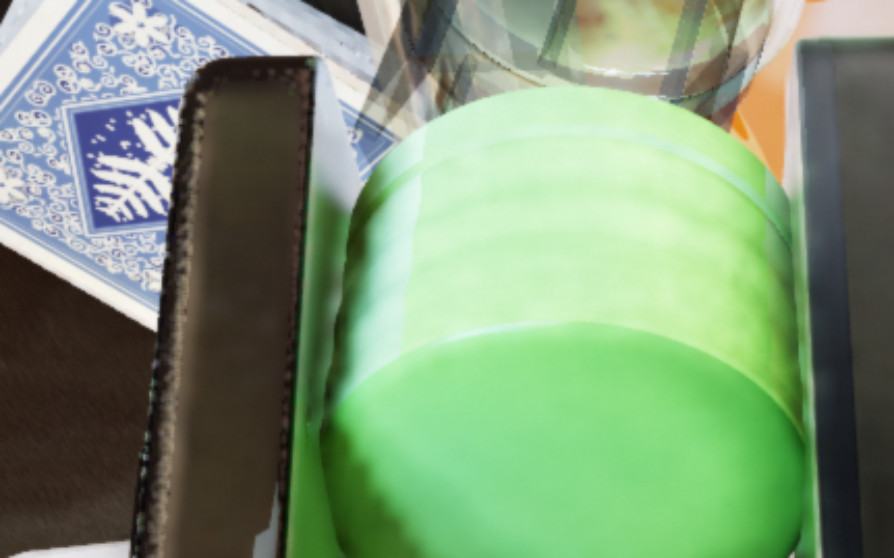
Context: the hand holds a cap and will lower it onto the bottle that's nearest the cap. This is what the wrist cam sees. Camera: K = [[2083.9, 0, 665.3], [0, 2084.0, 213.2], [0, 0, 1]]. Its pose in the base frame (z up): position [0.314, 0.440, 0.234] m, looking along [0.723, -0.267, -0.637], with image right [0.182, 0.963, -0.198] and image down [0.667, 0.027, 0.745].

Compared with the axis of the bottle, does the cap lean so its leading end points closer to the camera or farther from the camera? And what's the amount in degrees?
9.6° farther
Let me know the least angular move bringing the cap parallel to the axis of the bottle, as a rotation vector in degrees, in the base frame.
[12, 5, 0]
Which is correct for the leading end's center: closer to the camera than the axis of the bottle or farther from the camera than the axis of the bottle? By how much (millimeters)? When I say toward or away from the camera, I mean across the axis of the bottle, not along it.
2.4 mm farther
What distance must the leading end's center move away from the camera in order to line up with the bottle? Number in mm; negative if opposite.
-2.4
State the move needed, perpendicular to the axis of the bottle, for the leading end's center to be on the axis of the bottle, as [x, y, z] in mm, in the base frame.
[-3.8, -2.5, 0.0]
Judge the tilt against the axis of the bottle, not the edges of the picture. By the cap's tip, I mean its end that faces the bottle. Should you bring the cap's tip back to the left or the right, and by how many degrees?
The right, 9.2°
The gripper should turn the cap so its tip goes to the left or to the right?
So the tip goes to the right.
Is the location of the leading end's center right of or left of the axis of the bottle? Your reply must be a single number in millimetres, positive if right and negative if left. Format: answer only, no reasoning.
+3.8
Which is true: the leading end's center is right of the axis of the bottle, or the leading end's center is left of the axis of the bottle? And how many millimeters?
3.8 mm right
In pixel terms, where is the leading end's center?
[576, 259]
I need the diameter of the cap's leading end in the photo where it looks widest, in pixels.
455
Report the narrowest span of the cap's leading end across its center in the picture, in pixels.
330
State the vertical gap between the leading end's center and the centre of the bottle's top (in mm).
2.9
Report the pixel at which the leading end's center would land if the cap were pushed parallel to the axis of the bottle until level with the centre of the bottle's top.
[587, 220]
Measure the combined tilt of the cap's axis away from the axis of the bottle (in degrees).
13.3
